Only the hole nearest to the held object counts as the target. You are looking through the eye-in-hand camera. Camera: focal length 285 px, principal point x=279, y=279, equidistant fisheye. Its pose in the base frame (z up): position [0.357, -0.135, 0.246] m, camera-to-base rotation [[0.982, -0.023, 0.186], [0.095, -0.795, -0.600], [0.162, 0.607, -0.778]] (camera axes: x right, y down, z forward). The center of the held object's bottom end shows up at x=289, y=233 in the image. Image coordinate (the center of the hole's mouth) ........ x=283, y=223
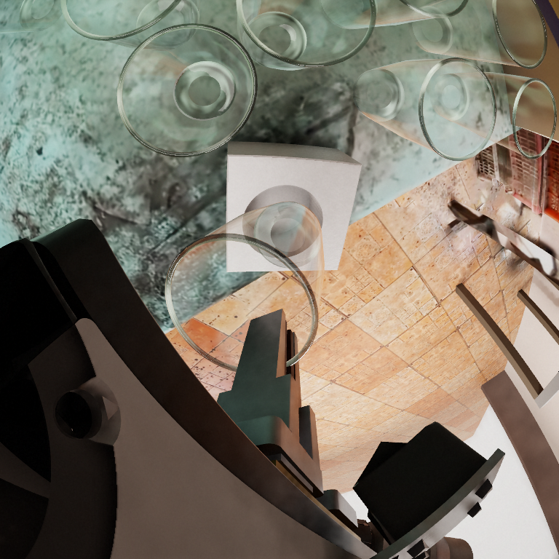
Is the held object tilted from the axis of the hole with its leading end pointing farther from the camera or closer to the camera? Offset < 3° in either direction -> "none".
farther

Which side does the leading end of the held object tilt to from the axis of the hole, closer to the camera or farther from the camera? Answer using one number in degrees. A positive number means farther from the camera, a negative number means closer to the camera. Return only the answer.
+20

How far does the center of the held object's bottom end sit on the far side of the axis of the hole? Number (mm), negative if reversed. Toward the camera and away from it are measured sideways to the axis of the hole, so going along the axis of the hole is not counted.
+2.7

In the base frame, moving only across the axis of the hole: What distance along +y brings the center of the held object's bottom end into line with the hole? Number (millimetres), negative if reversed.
+1.8

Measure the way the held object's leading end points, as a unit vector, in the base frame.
[0.39, -0.18, -0.90]

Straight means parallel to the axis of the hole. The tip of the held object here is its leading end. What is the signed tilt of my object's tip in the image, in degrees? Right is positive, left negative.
16°

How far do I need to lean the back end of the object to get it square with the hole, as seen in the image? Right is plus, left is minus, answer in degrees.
16°

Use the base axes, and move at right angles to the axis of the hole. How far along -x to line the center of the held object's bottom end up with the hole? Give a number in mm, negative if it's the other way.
+2.4

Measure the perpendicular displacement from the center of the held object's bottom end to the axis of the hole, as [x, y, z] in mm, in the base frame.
[-2.4, 1.8, 0.0]

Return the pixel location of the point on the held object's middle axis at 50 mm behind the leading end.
x=271, y=258

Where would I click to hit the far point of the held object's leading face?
x=297, y=262

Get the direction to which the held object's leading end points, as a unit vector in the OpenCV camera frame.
[0.22, -0.42, 0.88]

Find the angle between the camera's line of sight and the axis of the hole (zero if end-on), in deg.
29°

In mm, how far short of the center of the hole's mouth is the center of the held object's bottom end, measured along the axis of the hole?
10.7 mm

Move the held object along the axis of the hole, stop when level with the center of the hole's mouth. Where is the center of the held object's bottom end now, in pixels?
x=286, y=226
